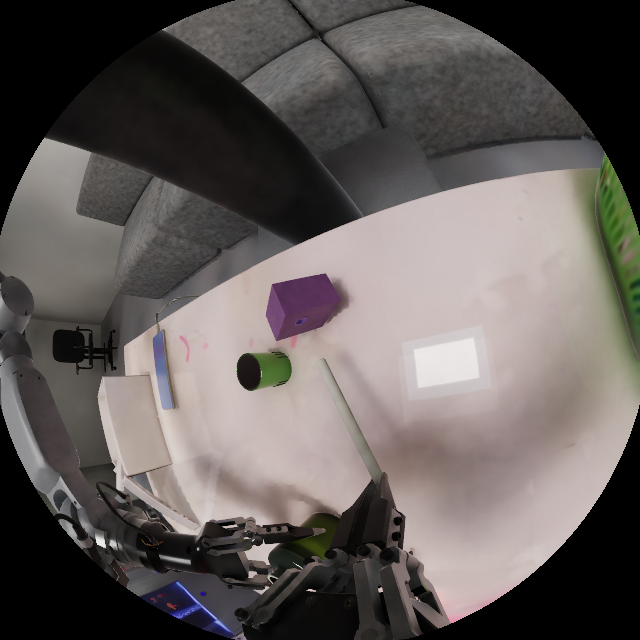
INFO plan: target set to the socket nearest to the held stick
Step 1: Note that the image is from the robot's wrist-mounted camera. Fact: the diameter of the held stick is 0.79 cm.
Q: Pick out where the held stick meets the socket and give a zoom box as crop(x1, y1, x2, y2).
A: crop(250, 310, 360, 420)
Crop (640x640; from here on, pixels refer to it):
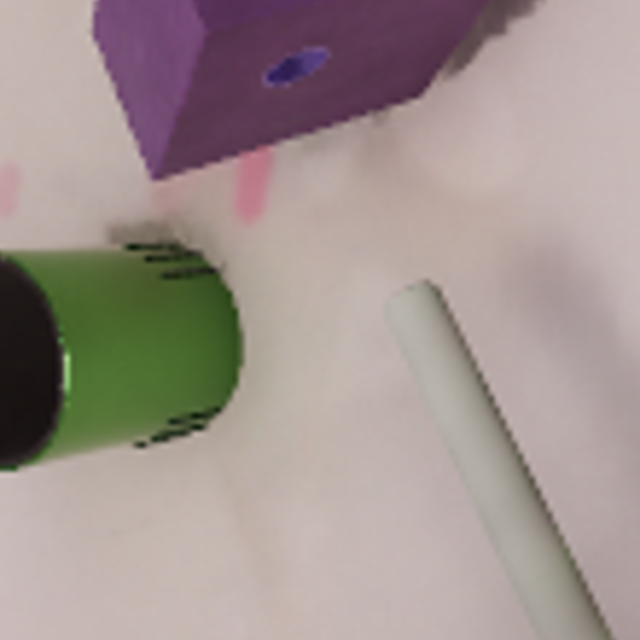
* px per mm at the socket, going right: 7.5
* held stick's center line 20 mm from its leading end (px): (475,433)
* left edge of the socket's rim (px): (265,81)
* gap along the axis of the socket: 34.2 mm

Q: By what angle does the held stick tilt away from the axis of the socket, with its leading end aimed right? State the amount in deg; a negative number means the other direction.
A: 0
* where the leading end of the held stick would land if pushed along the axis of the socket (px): (302,69)

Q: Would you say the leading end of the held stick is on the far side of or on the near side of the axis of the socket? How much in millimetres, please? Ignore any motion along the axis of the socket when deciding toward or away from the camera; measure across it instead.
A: Can't tell exactly from this view: somewhere between 2.0 mm to the near side and 8.0 mm to the far side. A closer look or another angle would help.
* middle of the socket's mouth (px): (295,67)

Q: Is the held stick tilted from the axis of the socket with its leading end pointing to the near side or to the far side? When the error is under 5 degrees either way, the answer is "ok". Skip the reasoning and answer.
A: far side

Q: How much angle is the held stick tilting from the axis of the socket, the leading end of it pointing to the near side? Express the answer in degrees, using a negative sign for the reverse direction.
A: -11
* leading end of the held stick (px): (409,296)
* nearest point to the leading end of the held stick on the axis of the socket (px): (403,296)
